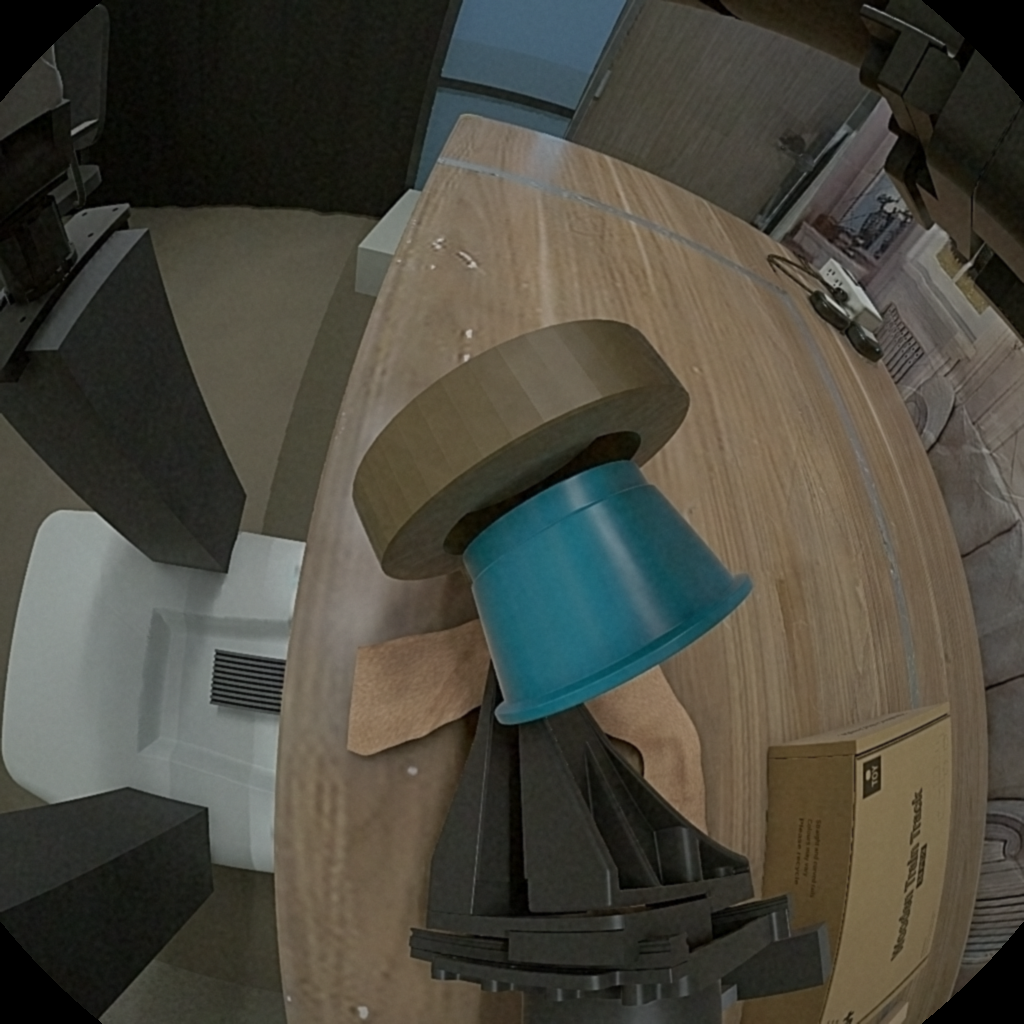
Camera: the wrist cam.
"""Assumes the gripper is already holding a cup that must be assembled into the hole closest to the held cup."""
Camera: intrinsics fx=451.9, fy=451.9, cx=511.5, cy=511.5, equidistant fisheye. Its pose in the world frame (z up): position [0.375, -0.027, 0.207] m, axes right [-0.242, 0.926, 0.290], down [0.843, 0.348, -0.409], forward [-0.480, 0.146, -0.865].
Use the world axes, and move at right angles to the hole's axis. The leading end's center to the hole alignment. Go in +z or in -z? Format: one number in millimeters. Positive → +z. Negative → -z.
3.1
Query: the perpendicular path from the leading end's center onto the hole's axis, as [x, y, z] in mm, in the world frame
[0.7, -0.7, 3.1]
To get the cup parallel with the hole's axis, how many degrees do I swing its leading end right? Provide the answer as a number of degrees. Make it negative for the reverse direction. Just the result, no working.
-1
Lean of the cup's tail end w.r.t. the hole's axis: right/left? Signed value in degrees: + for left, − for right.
1
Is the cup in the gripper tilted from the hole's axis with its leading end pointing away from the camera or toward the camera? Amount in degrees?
Away, 1 deg
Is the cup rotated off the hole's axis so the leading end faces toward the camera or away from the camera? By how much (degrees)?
Away, 1 deg
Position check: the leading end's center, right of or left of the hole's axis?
Left
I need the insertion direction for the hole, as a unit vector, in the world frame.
[-0.72, -0.70, 0.00]
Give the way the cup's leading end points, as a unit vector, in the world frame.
[-0.73, -0.68, -0.01]
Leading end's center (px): (551, 516)
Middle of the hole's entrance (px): (545, 498)
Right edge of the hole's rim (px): (640, 443)
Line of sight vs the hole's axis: 77 deg
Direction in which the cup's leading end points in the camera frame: [-0.45, -0.85, 0.26]
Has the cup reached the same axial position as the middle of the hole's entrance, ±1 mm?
No
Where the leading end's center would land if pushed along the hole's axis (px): (544, 502)
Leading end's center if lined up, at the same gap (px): (553, 512)
